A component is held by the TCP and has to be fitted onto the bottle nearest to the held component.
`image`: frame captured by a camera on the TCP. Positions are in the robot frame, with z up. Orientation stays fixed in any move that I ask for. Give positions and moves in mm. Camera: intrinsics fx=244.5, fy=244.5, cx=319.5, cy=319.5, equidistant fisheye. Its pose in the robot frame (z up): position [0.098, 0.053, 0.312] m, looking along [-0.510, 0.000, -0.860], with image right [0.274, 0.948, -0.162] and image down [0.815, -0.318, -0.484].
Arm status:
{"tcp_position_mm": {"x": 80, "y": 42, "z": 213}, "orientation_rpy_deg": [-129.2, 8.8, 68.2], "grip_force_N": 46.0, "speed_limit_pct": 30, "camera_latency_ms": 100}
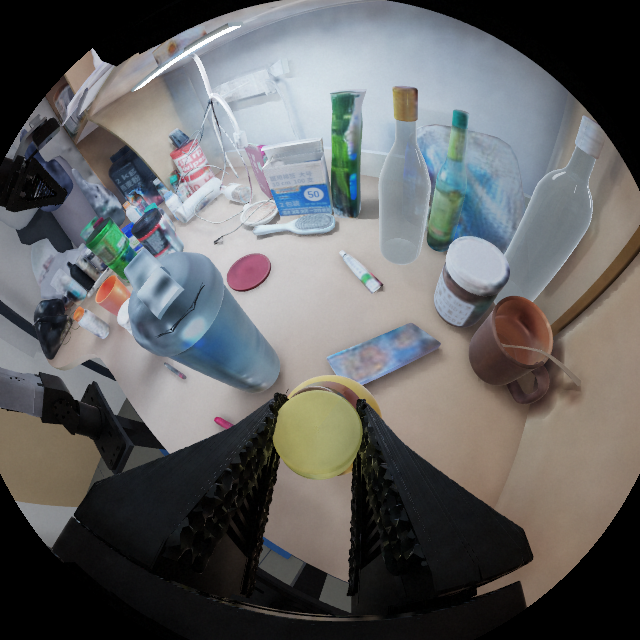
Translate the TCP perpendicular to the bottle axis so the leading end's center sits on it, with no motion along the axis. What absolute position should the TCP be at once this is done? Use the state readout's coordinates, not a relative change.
{"x": 68, "y": 42, "z": 213}
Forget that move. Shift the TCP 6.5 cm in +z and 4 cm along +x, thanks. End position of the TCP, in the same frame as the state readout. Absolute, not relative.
{"x": 120, "y": 42, "z": 278}
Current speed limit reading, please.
30%
